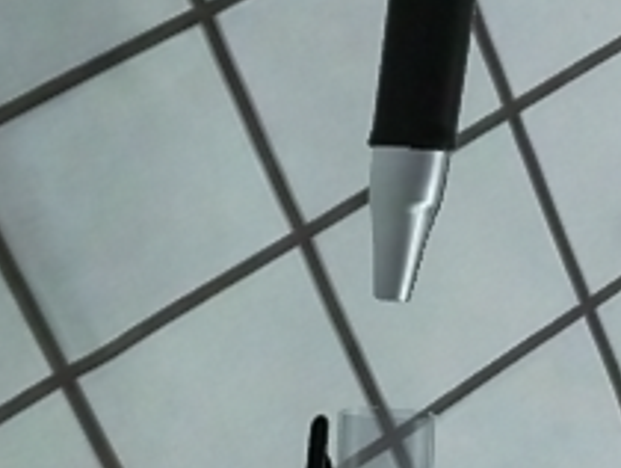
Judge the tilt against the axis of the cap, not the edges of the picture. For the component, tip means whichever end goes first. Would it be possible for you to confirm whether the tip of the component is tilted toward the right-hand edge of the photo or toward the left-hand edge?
It is tilted toward the left-hand edge.

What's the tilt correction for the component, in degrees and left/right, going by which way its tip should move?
4.7° right
